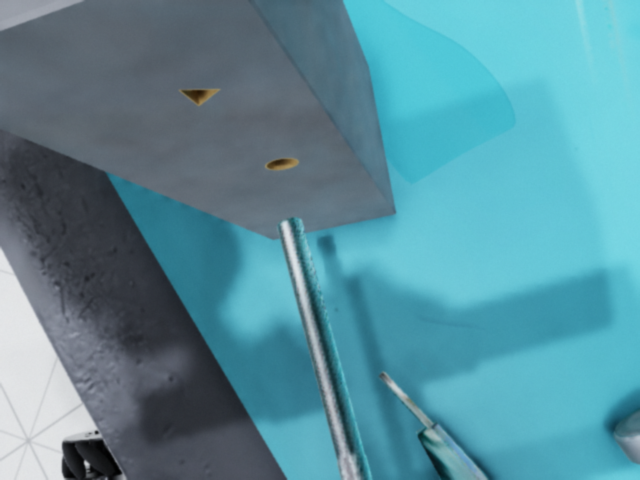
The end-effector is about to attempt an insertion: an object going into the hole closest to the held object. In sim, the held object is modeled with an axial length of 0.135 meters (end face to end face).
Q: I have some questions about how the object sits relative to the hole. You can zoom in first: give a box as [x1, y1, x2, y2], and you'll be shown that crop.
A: [140, 110, 430, 400]
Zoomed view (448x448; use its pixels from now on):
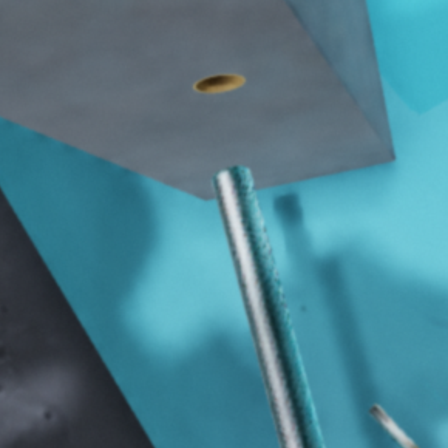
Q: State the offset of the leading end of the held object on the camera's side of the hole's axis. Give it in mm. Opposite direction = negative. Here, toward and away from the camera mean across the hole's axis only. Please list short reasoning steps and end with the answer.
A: Leading end at [229, 171], hole at [219, 83]
Gap along the axis ≈ 10.9 mm
Pushed straight in, it lands at [218, 92]
Its miss has a component of 8.8 px away from the camera
Scale that way ≈ 2.55 px/mm
Offset = 8.8 / 2.55 = 3.5 mm
=> -3.5
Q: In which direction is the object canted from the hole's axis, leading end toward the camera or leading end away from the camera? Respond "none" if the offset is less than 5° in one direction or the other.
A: none
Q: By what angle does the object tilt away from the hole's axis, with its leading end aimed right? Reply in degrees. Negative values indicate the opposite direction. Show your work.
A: Leading end at [229, 171]
30 mm back along its center line: [289, 398]
If it were straight, that would be at [263, 403]
The difference has a component of 26.2 px right
At about 8.08 px/mm, that's 26.2 / 8.08 = 3.2 mm
Its rear end leans asin(3.2 / 30) = 6° that way, so its leading end points left
=> -6
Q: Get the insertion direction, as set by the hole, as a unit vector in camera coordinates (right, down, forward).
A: [-0.15, -0.97, 0.19]
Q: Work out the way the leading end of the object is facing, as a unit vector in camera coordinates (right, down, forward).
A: [-0.26, -0.94, 0.21]
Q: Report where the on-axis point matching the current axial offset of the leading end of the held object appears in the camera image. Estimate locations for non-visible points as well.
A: [231, 164]
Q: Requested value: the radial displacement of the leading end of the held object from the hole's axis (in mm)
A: 3.4
